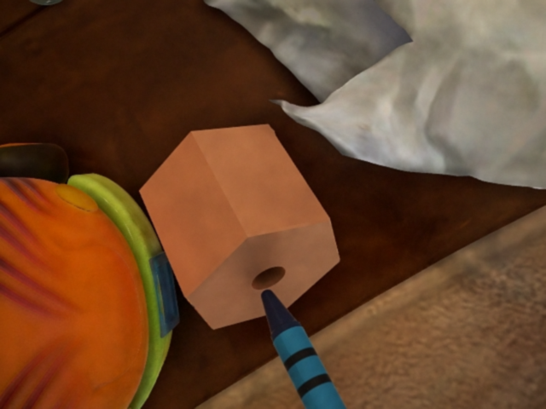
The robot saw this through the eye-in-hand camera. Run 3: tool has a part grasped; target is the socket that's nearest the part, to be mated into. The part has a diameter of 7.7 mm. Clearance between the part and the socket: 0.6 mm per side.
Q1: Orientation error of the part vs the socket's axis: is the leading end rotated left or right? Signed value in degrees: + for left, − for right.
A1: 0
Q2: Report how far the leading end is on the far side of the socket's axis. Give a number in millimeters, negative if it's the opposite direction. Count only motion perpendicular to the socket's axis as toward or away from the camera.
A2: 0.2
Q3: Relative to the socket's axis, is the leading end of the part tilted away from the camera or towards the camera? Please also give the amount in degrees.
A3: 1° towards
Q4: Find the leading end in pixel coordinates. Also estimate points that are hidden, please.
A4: (265, 291)
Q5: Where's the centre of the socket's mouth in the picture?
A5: (268, 278)
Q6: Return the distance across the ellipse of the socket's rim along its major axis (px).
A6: 37
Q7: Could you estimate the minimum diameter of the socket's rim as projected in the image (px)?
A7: 17
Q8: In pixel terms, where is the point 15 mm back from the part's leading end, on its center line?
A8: (293, 345)
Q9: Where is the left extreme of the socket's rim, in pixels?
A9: (252, 287)
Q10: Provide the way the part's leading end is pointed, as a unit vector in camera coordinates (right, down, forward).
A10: [-0.43, -0.73, 0.53]
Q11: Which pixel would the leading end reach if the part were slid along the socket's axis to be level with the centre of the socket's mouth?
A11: (260, 282)
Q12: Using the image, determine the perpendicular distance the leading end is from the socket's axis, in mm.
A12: 2.2
